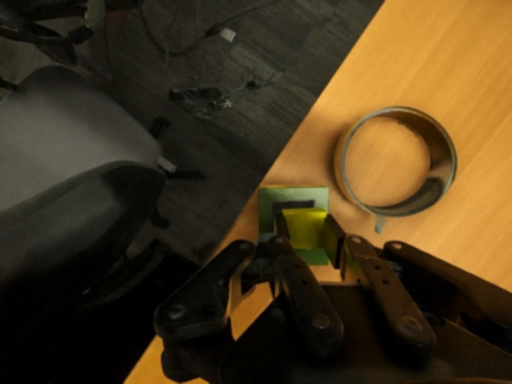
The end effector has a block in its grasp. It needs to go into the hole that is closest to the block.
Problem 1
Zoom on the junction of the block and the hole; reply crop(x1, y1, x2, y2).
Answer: crop(230, 180, 350, 300)
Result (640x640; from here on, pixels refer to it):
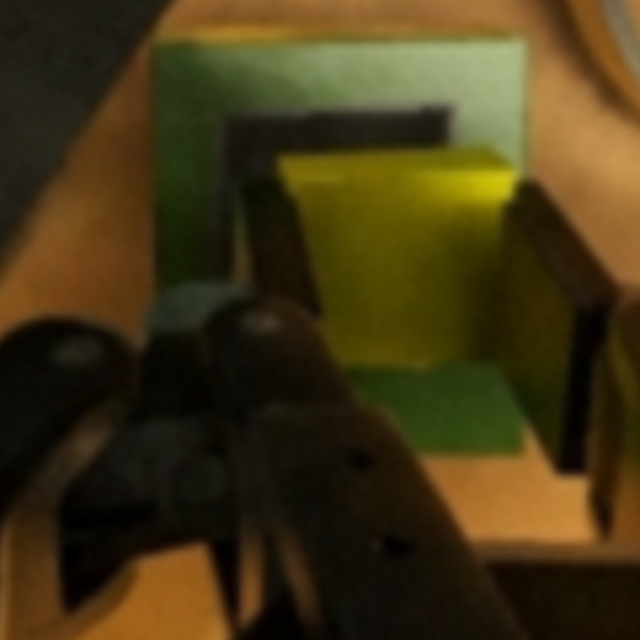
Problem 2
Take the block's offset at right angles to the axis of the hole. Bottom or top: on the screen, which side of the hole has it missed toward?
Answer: bottom
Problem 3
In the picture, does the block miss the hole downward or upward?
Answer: It misses downward in the picture.
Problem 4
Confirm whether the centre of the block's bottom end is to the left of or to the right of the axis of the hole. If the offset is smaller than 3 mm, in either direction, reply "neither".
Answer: Right
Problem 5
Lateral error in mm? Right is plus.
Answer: 5.7 mm
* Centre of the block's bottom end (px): [374, 237]
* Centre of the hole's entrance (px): [330, 210]
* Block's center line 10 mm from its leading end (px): [387, 260]
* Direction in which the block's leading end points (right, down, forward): [0.02, -0.16, 0.99]
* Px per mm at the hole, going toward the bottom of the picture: 6.8
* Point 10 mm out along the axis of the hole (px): [338, 225]
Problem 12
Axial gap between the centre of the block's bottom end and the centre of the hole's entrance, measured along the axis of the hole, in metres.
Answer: Can't tell exactly from nearly end-on: probably 0.0010 to 0.0210 m. A side view would help.
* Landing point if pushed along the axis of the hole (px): [370, 230]
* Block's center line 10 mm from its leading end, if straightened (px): [384, 255]
